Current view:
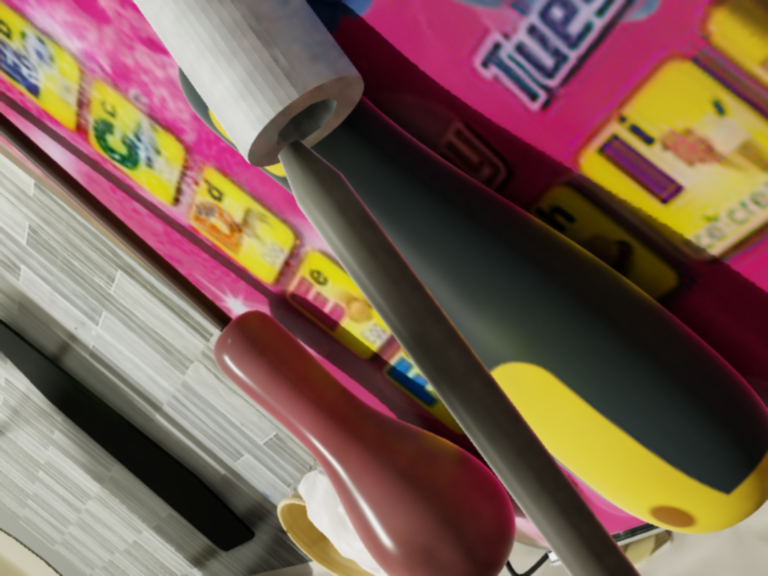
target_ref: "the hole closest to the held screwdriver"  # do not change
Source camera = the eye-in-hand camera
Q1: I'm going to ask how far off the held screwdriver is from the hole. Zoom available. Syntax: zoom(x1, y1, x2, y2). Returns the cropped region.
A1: zoom(190, 40, 450, 300)
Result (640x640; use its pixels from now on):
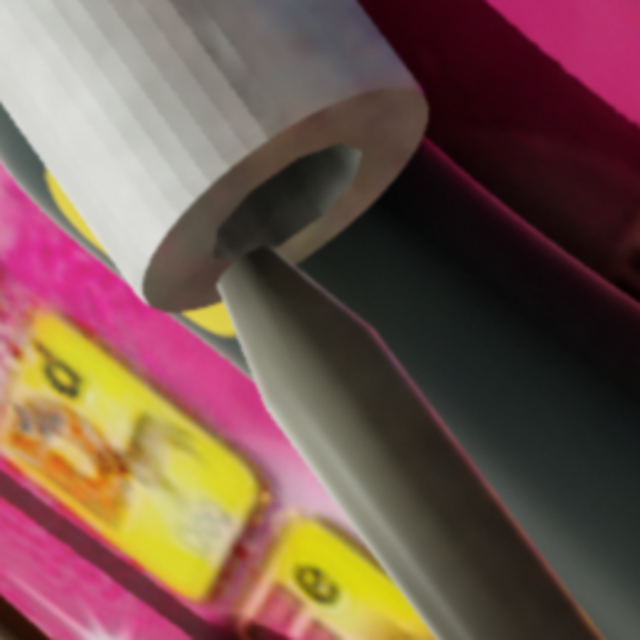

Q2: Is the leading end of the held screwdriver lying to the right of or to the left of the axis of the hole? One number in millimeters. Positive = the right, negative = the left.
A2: -3.4

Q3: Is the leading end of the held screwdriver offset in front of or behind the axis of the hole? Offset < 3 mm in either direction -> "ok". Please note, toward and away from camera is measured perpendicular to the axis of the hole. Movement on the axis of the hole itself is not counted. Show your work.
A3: Leading end at [243, 266], hole at [287, 204]
Gap along the axis ≈ 1.0 mm
Pushed straight in, it lands at [231, 249]
Its miss has a component of 3.5 px away from the viewer
Scale that way ≈ 7.09 px/mm
Offset = 3.5 / 7.09 = 0.5 mm
So: ok

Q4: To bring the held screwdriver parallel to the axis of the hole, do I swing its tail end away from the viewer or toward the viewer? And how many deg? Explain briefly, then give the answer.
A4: If it were straight, the held screwdriver would be seen about 71° from end-on
It's seen about 75° from end-on
Its tail end leans 75 - 71 = 4° away from the viewer, so its leading end points toward the viewer
So: 4° toward
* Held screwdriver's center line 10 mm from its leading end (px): [366, 432]
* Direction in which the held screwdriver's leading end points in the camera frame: [-0.59, -0.80, 0.07]
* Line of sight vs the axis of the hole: 71°
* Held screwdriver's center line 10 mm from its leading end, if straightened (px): [362, 431]
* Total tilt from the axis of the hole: 4°
